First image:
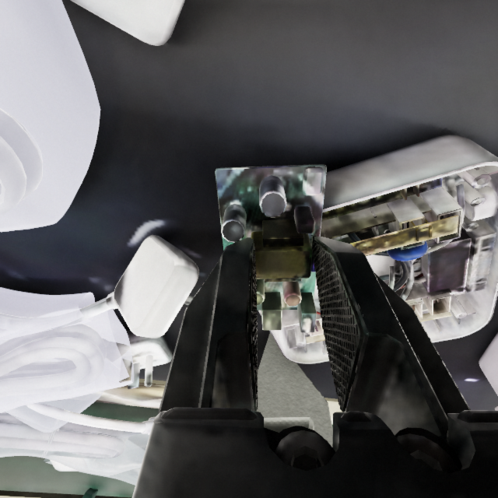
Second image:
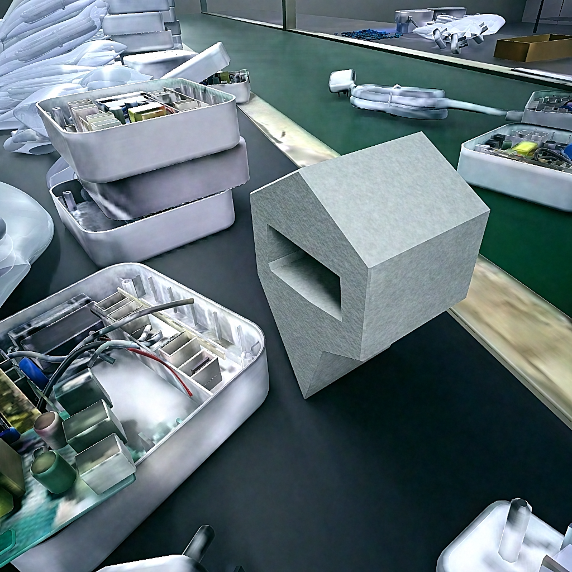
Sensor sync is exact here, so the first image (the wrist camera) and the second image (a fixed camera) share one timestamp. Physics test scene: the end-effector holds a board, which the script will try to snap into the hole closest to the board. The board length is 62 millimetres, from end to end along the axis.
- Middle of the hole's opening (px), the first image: (275, 437)
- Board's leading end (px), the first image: (271, 320)
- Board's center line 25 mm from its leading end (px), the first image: (271, 271)
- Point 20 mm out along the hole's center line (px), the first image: (274, 421)
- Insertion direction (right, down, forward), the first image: [0.08, 0.76, 0.64]
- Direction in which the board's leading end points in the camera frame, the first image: [0.04, 0.84, 0.55]
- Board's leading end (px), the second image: (114, 418)
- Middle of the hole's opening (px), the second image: (300, 271)
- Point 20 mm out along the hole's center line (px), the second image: (245, 296)
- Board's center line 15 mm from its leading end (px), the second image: (59, 450)
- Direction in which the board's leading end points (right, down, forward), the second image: [0.83, -0.45, 0.34]
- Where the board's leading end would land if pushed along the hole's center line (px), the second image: (300, 323)
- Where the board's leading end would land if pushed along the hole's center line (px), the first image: (275, 391)
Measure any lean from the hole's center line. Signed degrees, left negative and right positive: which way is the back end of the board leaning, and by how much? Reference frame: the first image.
+2°
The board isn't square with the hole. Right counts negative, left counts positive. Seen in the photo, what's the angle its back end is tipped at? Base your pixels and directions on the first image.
-2°
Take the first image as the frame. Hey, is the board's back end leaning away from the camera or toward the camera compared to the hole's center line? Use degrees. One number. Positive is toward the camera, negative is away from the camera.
-7
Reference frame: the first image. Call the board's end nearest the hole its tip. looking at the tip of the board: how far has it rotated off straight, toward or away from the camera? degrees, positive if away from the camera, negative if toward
-7°
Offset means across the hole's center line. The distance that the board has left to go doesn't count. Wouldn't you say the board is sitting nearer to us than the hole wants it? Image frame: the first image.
No
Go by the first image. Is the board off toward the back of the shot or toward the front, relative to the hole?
Toward the back
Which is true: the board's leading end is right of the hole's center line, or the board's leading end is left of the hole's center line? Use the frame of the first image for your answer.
Right
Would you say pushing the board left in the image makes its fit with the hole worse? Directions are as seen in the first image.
No
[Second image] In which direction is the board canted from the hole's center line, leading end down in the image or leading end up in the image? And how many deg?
3 degrees up
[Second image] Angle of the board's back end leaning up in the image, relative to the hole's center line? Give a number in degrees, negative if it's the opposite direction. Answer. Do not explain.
-3
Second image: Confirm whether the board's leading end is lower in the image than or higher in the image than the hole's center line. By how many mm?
15.2 mm lower
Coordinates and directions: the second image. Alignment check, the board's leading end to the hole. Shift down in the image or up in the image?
Up
